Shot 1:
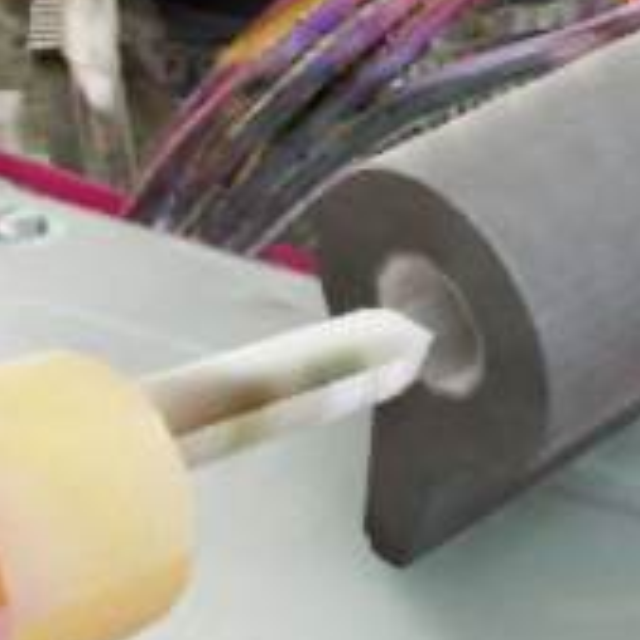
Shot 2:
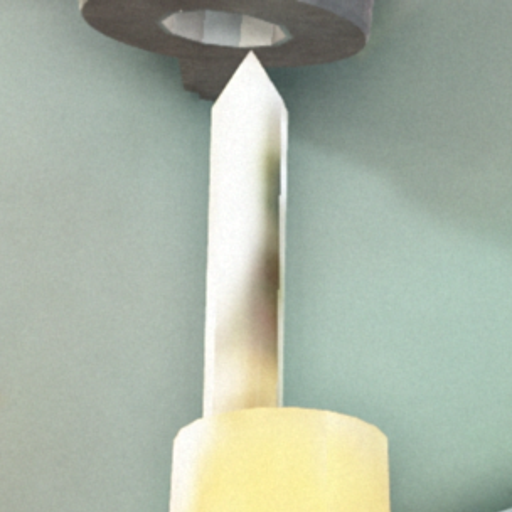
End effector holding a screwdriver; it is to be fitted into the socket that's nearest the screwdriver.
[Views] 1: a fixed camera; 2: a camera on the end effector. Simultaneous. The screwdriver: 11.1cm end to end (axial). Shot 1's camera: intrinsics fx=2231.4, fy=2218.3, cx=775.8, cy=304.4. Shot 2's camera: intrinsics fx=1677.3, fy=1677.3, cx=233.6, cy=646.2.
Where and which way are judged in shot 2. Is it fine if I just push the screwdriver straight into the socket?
No. Tilt the screwdriver's rear end 4 degrees to the left and 18 degrees away from the viewer, pivoting on its leading end. Move the screwdriver 2.2 mm to the left and 2.2 mm away from the viewer. Then slide it straight in.
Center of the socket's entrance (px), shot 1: (428, 325)
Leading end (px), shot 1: (433, 334)
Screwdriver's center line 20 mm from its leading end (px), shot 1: (205, 413)
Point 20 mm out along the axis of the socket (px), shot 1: (171, 468)
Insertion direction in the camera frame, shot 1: [0.65, -0.41, 0.64]
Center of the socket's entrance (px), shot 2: (223, 29)
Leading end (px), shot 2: (251, 50)
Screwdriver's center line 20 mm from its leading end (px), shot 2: (246, 298)
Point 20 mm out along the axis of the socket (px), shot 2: (199, 294)
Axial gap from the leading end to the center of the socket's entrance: 1.9 mm
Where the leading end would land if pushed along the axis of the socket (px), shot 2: (253, 24)
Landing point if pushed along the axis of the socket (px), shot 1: (456, 321)

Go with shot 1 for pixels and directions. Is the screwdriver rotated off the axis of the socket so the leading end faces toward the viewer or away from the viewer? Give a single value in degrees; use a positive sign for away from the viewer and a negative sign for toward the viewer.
18
